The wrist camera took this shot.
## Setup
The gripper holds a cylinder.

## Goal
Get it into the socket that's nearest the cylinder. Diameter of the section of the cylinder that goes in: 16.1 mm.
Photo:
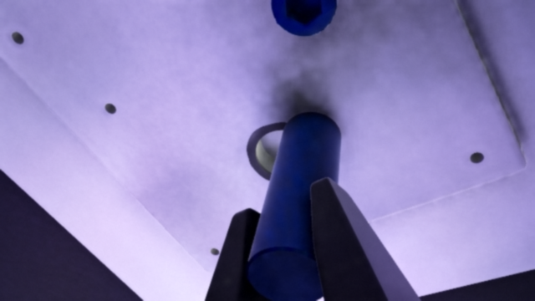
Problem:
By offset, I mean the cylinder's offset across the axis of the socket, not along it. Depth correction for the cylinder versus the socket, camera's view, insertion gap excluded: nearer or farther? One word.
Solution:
farther

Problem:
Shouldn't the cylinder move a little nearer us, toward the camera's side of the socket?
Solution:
No

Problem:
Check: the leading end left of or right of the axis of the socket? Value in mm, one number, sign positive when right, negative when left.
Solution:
6

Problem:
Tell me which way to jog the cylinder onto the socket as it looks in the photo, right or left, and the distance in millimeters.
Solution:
Left, 6 millimeters
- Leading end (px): (311, 136)
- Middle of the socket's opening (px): (284, 155)
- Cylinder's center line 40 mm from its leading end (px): (294, 242)
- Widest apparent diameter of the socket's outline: 59 px
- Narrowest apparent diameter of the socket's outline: 48 px
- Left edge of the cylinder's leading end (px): (283, 130)
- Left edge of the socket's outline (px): (255, 149)
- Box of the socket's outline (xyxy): [255, 130, 314, 179]
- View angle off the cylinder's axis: 33°
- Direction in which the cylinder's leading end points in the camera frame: [0.17, -0.56, 0.81]
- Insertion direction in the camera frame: [0.18, -0.57, 0.80]
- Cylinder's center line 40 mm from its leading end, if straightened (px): (292, 242)
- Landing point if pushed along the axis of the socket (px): (312, 136)
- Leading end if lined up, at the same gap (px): (284, 155)
